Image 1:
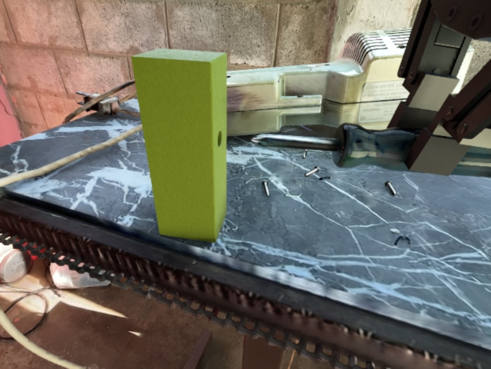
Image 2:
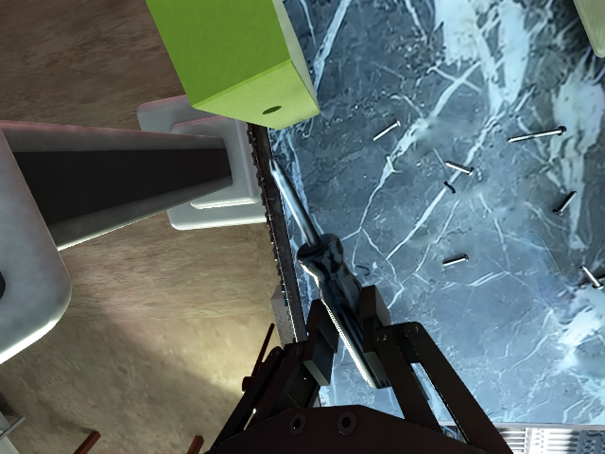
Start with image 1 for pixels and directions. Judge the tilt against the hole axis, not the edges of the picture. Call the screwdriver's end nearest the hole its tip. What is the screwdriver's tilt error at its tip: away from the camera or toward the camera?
The tip is off by 7.2° toward the camera.

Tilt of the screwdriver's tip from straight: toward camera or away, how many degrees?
Toward, 7.2°

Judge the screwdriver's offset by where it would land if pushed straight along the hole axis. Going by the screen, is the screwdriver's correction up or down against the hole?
The correction is down on the screen.

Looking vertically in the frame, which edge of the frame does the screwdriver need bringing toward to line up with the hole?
The bottom edge

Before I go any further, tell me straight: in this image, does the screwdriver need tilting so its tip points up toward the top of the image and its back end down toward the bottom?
Yes

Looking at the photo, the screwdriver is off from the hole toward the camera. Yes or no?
Yes

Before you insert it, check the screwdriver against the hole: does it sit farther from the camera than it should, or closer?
Closer
